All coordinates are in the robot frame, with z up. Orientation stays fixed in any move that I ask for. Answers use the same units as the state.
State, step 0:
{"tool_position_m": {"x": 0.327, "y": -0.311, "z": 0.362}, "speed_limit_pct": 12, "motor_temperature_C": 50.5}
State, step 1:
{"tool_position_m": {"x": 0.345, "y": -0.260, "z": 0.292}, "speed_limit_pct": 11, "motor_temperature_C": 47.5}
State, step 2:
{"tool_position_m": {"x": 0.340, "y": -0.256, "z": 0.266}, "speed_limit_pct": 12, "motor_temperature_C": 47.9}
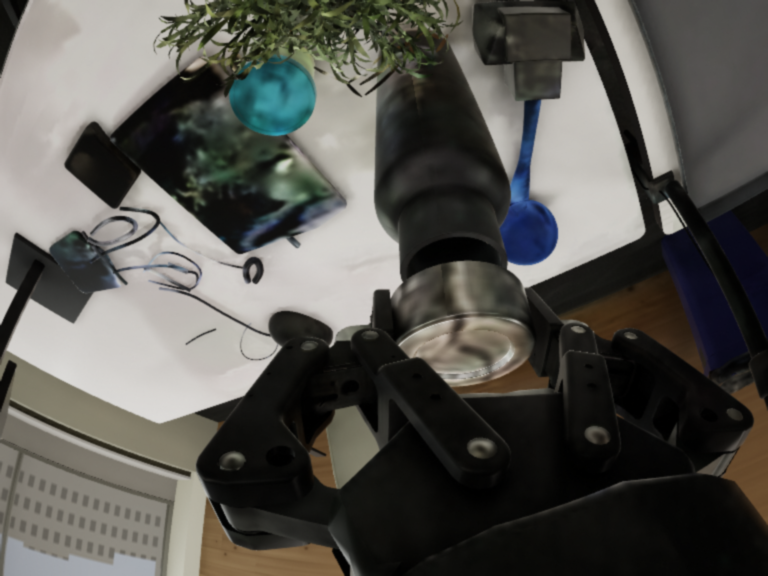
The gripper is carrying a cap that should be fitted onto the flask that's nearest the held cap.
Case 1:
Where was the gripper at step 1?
{"x": 0.345, "y": -0.260, "z": 0.292}
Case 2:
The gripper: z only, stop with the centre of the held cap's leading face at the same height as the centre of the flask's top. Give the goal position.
{"x": 0.340, "y": -0.256, "z": 0.246}
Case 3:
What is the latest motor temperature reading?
47.9 C
